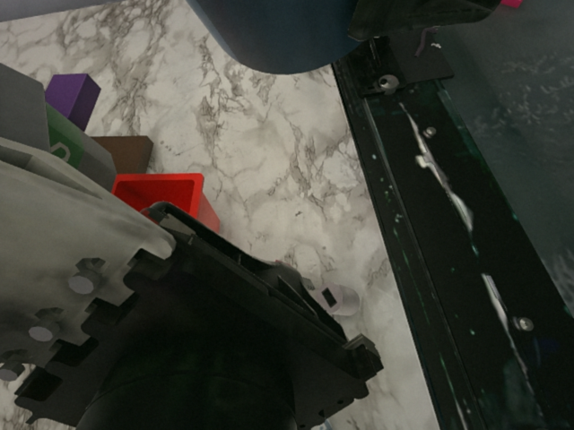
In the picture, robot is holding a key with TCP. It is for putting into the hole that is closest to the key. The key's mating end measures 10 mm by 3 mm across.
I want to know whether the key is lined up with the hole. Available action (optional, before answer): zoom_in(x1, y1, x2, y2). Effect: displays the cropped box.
zoom_in(270, 230, 370, 330)
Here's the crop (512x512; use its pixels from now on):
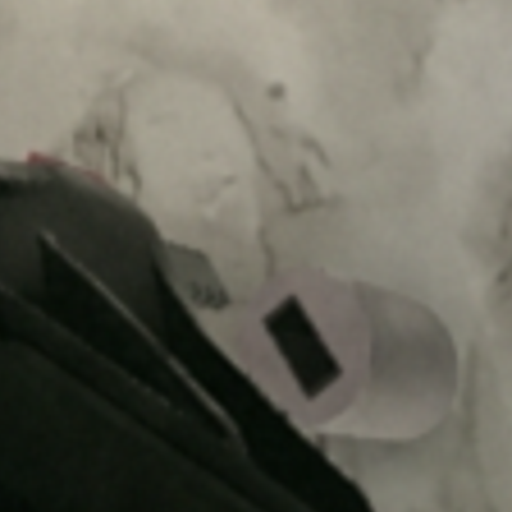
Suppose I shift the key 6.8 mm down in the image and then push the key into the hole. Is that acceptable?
Yes. It's already straight, so go ahead.
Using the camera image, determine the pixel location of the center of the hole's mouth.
[301, 345]
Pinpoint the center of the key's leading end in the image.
[221, 284]
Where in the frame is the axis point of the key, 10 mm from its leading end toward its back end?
[188, 275]
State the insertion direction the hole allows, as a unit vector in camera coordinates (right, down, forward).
[0.61, 0.34, 0.72]
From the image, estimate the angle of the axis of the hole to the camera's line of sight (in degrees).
29
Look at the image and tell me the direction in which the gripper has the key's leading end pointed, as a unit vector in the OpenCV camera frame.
[0.59, 0.35, 0.73]
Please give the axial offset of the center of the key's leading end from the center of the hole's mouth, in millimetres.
27.2
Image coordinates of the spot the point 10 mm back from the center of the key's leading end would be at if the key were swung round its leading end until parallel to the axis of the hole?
[187, 275]
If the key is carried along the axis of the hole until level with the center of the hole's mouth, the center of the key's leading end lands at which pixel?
[301, 305]
